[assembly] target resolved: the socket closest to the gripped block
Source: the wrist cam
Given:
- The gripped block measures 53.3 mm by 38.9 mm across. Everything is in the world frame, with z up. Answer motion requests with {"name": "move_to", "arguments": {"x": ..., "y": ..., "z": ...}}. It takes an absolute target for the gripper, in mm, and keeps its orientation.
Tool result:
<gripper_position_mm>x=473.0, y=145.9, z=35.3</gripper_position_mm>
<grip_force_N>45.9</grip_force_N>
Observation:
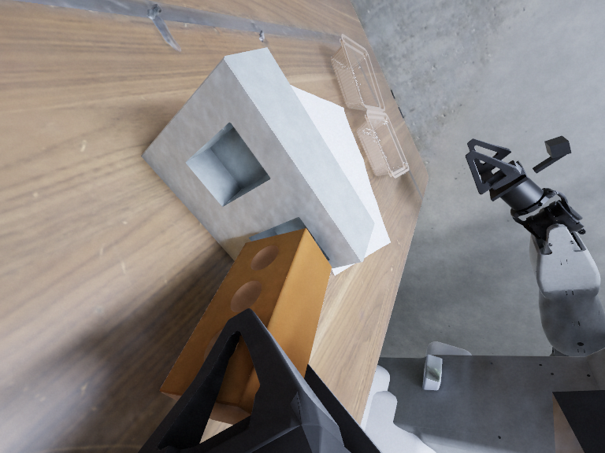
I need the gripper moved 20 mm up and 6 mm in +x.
{"name": "move_to", "arguments": {"x": 479.0, "y": 145.9, "z": 55.3}}
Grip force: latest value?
45.9 N
